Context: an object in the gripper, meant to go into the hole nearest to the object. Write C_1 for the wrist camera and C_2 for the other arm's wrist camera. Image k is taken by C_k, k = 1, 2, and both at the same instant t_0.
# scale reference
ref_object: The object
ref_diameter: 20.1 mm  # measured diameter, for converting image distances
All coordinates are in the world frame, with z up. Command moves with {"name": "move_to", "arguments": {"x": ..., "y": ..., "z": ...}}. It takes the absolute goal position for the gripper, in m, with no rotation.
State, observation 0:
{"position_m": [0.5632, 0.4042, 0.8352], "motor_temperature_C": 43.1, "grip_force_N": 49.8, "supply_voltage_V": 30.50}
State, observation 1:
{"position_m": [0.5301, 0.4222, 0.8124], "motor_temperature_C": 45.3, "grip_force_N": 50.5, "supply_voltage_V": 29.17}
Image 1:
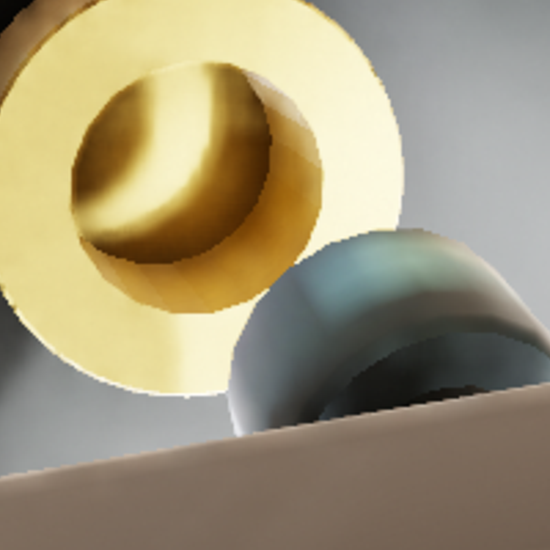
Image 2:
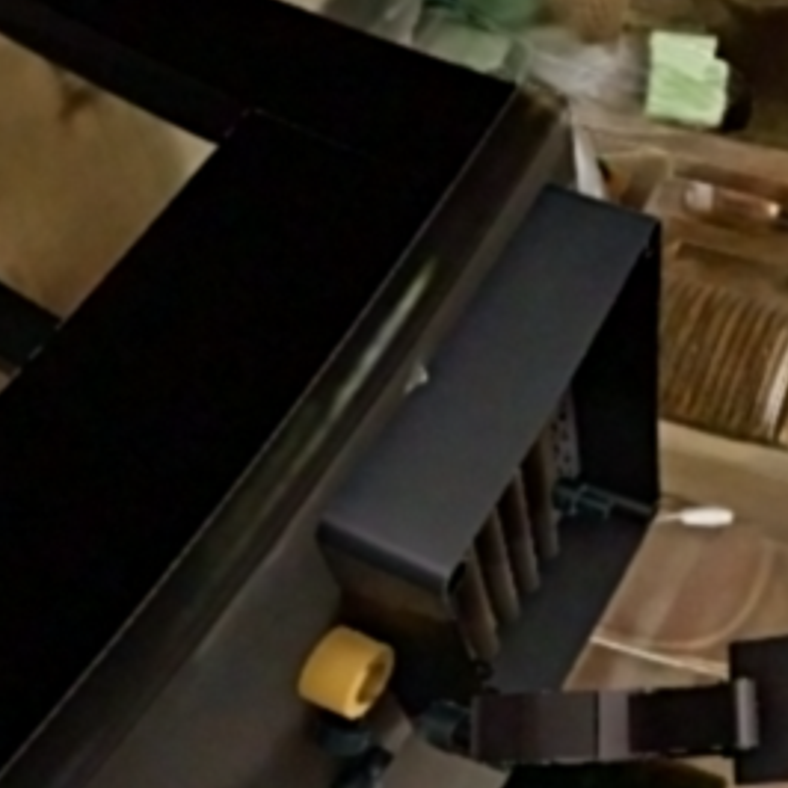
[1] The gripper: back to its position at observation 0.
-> {"name": "move_to", "arguments": {"x": 0.5632, "y": 0.4042, "z": 0.8352}}
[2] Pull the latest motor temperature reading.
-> 45.3 C
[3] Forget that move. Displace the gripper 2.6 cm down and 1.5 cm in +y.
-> {"name": "move_to", "arguments": {"x": 0.5301, "y": 0.4372, "z": 0.7864}}
